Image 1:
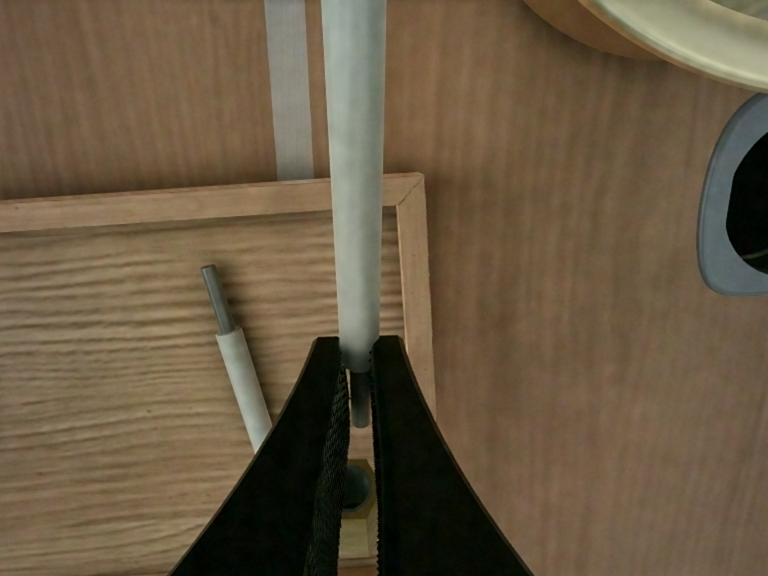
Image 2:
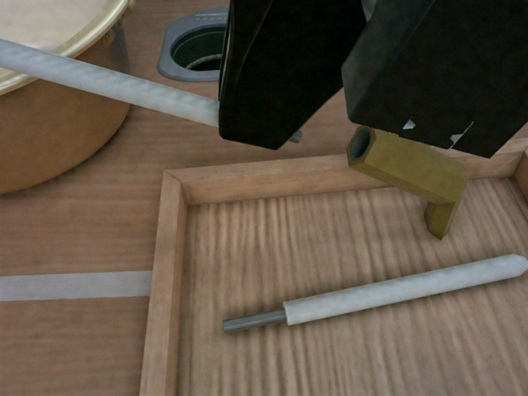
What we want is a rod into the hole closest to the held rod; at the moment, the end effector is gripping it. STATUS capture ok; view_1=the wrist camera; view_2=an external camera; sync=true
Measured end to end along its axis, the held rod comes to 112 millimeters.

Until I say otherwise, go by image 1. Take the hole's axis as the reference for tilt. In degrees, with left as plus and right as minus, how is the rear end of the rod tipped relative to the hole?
-2.0°
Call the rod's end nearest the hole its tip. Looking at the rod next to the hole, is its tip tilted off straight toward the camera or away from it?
Its tip is tilted off toward the camera.
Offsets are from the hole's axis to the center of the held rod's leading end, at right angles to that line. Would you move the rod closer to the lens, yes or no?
Yes
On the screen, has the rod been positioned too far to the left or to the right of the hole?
It has been positioned too far to the right.
